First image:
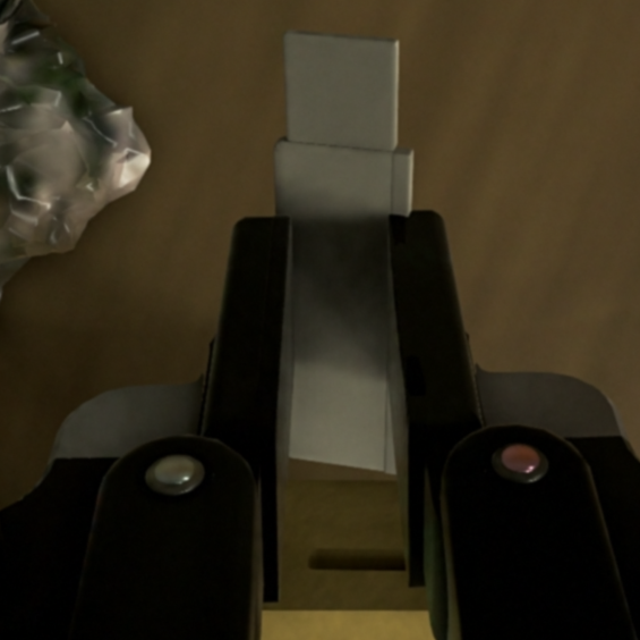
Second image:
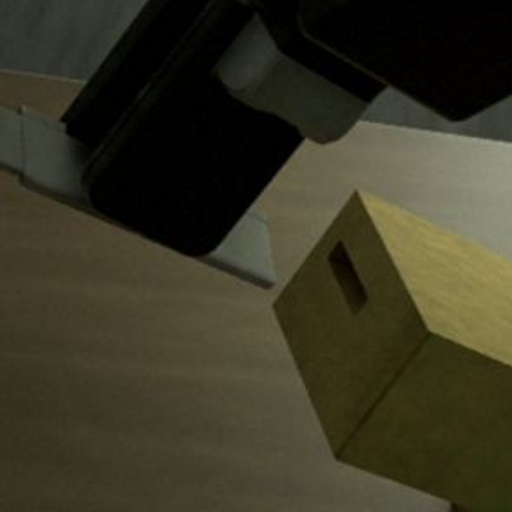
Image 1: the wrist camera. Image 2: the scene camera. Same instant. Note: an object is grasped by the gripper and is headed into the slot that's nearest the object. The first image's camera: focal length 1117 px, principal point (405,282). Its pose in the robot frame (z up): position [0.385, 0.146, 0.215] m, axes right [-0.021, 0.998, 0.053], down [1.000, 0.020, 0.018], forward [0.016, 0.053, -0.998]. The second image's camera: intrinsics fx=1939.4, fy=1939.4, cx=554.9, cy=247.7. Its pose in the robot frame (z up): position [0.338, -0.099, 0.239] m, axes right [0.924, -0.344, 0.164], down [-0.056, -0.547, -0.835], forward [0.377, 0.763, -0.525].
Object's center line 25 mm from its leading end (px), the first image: (342,293)
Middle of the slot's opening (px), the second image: (347,277)
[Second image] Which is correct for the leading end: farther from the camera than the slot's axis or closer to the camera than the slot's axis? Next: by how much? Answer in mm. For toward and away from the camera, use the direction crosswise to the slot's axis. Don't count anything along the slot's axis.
4.1 mm closer
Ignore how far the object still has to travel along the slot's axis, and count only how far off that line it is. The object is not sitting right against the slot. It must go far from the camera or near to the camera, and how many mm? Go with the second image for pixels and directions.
Far from the camera, by 4.1 mm.
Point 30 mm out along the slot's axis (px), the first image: (379,377)
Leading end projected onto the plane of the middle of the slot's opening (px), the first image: (340,561)
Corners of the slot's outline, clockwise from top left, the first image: (308,548), (435,549), (436,571), (307,570)
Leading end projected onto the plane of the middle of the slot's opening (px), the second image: (355,290)
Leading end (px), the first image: (342,461)
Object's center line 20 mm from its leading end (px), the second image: (160,206)
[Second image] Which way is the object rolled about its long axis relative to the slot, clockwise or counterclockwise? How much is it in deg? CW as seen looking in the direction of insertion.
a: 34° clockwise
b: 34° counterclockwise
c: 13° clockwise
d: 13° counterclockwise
c
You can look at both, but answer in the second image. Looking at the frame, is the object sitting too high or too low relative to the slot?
Too low
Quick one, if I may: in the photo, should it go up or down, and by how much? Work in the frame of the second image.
Up, 1.4 mm
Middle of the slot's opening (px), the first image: (372,559)
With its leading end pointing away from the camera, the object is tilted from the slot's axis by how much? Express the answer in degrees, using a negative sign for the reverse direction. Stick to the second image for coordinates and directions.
1
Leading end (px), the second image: (268,253)
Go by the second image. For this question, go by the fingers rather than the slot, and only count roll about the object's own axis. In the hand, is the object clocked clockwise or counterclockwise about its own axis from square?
Clockwise
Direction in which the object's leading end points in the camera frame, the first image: [-0.03, 0.86, 0.51]
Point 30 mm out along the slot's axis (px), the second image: (192,210)
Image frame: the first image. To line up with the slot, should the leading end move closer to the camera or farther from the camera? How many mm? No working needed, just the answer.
0.5 mm farther
